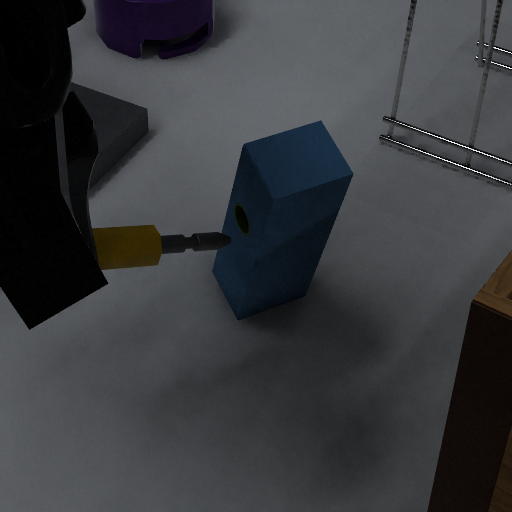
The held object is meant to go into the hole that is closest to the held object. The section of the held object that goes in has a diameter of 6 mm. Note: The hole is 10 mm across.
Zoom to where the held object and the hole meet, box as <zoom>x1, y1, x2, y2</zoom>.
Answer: <zoom>140, 120, 320, 300</zoom>
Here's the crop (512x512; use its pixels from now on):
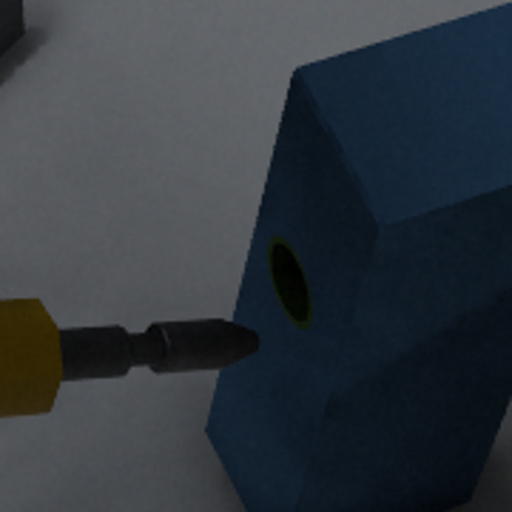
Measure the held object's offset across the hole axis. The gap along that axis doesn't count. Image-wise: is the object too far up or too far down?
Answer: Too far down
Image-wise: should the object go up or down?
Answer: Up
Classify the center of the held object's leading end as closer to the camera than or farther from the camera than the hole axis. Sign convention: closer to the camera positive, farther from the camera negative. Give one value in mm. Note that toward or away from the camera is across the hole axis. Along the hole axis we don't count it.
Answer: 6.2
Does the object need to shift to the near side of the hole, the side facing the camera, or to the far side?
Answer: far
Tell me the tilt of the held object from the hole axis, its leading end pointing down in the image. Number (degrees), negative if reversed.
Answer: 12
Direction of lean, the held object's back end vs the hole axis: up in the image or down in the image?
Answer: Up
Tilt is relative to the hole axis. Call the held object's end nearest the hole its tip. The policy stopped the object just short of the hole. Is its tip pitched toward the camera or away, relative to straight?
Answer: Its tip is pitched away from the camera.
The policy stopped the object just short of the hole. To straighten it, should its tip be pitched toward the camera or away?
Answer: Its tip should be pitched toward the camera.
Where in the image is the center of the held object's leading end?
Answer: [255, 341]
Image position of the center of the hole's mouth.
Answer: [289, 282]
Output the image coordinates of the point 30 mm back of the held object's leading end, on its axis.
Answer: [30, 357]
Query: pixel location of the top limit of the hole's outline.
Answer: [276, 243]
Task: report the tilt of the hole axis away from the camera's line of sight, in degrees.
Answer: 70°
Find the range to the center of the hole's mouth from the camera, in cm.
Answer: 39.4 cm
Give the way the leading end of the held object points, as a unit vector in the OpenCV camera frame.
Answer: [0.83, -0.07, 0.55]
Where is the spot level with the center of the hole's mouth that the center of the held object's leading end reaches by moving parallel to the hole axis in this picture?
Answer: [321, 319]
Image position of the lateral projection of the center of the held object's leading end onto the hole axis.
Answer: [225, 304]
